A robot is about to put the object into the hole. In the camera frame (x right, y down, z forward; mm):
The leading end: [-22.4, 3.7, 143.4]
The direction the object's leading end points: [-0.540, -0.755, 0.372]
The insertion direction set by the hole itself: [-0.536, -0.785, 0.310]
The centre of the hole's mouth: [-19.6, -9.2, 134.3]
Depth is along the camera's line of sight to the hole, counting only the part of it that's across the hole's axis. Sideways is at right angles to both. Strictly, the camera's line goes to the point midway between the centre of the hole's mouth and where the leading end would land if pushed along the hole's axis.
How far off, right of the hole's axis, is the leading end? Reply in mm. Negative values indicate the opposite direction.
-8

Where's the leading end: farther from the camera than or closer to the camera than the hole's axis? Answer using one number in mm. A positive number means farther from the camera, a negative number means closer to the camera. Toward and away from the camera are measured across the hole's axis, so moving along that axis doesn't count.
13

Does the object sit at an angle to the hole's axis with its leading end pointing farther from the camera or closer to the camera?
farther
